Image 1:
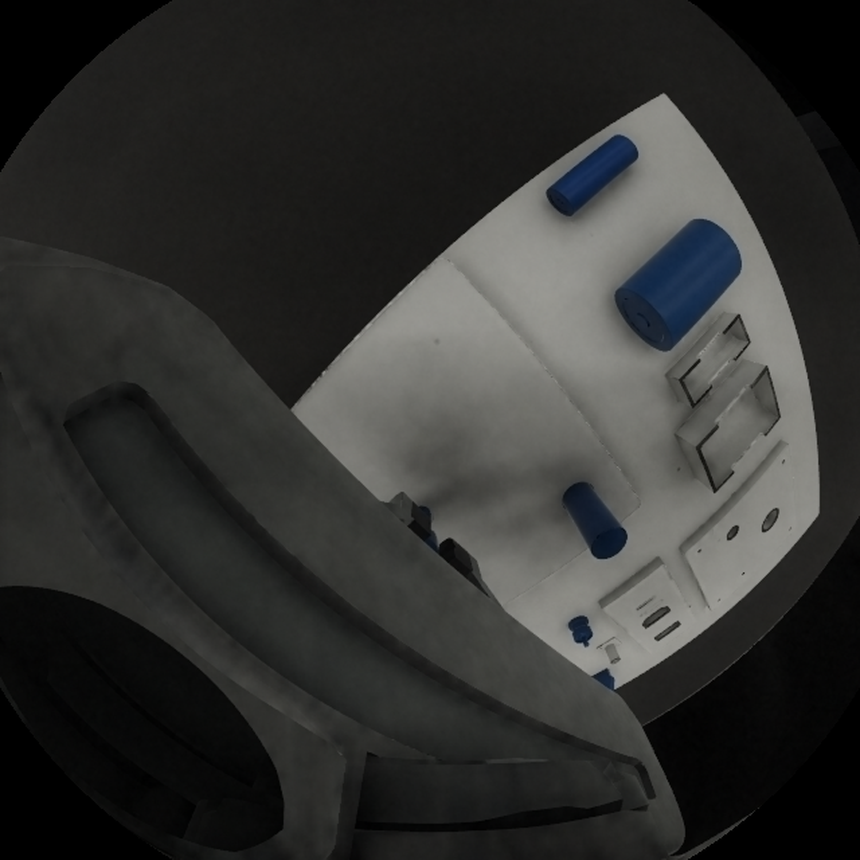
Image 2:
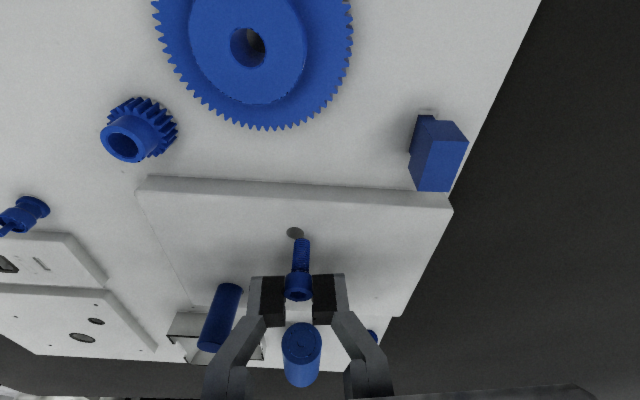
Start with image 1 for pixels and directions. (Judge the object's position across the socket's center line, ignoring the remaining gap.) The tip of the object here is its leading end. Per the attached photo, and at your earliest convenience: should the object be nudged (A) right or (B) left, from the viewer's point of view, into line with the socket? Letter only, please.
A

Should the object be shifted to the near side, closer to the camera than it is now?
No

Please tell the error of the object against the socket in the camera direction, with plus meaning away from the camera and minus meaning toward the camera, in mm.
-4.8 mm
